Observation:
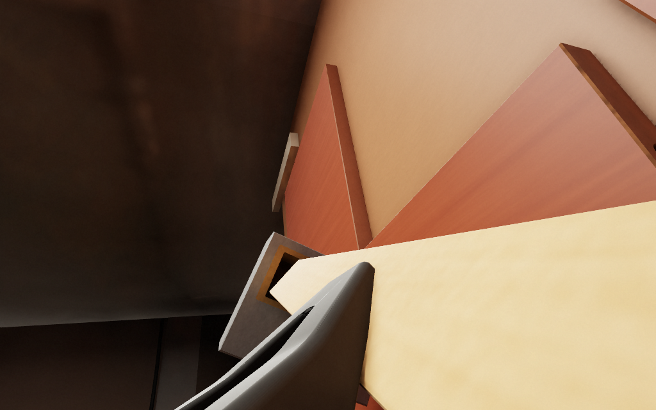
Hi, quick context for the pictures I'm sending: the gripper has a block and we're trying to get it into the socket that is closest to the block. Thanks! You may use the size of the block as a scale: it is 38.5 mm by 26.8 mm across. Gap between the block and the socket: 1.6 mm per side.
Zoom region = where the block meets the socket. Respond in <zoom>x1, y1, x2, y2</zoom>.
<zoom>200, 170, 440, 410</zoom>
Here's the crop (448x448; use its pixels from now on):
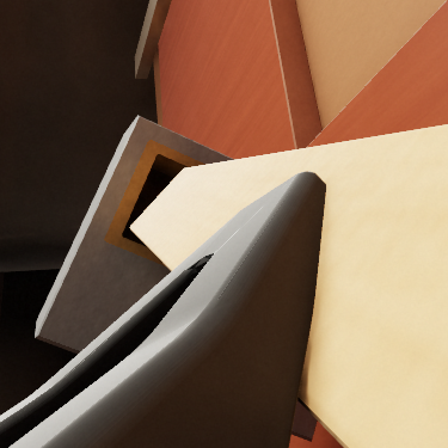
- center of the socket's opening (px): [194, 217]
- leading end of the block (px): [198, 236]
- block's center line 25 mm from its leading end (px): [213, 243]
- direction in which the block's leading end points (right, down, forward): [-0.25, 0.19, 0.95]
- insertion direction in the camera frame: [-0.30, 0.27, 0.91]
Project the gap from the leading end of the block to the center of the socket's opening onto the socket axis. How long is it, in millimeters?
Can't tell exactly from nearly end-on: about 0 to 10 mm. A look from the side would settle it.
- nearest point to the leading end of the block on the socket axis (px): [197, 217]
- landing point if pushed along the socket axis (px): [195, 236]
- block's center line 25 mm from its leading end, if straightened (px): [217, 235]
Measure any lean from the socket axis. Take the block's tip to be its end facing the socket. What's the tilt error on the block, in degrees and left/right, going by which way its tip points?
3.2° right
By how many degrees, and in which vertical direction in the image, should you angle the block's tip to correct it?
4.9° down
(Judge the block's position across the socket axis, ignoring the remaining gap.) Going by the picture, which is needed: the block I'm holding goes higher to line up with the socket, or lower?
higher
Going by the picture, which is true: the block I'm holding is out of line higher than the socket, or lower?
lower
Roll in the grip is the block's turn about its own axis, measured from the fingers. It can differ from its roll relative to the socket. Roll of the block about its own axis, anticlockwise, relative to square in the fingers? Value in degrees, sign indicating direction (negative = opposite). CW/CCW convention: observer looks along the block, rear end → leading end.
0.9
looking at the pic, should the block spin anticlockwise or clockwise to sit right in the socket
anticlockwise
